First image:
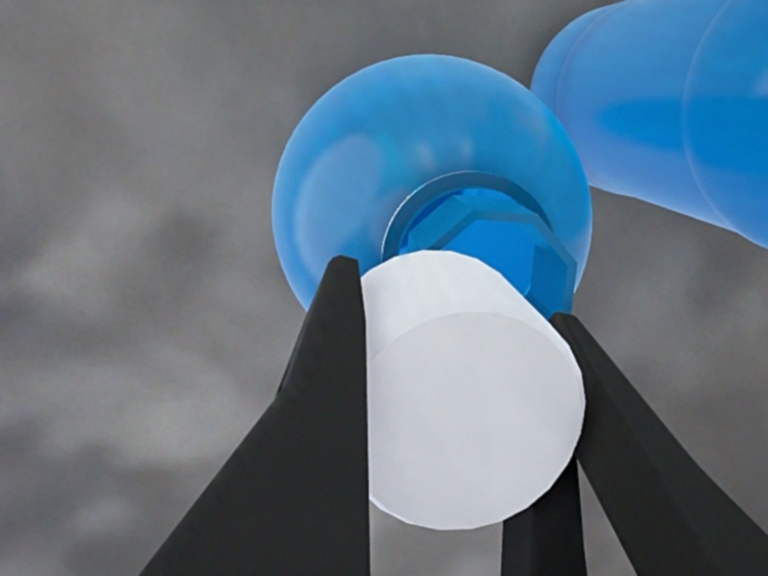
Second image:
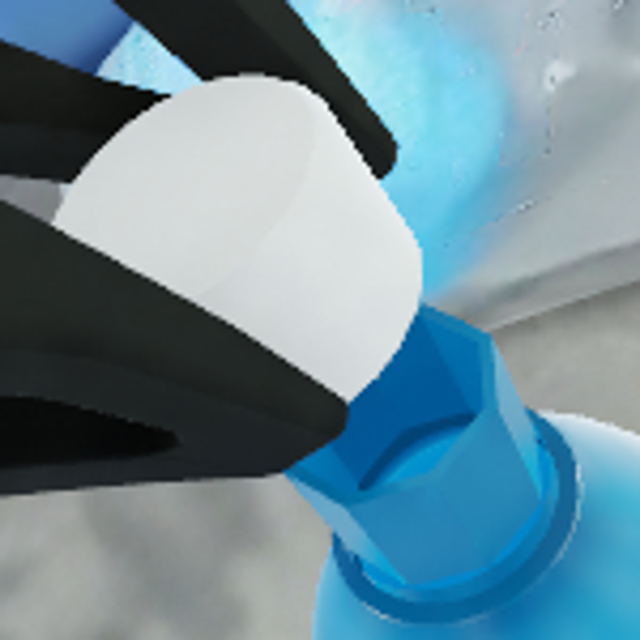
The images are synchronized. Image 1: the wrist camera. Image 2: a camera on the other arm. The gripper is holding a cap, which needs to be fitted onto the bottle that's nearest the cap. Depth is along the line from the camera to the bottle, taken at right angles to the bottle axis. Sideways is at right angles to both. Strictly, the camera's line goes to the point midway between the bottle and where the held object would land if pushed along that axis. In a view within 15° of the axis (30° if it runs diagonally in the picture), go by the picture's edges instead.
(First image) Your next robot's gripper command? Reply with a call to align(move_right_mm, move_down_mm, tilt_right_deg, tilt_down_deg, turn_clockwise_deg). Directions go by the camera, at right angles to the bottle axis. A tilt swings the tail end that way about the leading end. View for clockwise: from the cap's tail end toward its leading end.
align(11.1, -7.8, -4, -4, 0)
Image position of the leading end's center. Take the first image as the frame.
(428, 352)
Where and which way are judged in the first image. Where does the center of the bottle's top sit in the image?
(497, 289)
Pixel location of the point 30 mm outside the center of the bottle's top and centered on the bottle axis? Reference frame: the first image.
(548, 344)
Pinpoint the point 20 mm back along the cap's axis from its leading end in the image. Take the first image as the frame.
(459, 410)
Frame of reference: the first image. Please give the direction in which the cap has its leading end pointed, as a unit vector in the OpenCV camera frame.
[-0.14, -0.28, 0.95]
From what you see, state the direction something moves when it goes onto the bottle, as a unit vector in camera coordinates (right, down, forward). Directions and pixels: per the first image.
[-0.07, -0.21, 0.97]
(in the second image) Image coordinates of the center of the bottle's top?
(385, 400)
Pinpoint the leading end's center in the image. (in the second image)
(285, 315)
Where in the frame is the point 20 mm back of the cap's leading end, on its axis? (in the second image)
(192, 217)
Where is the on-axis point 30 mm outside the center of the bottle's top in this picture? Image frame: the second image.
(274, 225)
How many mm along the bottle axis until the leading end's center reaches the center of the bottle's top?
6.5 mm
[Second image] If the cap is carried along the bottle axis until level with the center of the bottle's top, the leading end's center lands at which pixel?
(308, 347)
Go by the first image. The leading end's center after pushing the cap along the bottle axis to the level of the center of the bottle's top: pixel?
(423, 340)
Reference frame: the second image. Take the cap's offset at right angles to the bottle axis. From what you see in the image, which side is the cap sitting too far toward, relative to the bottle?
The left
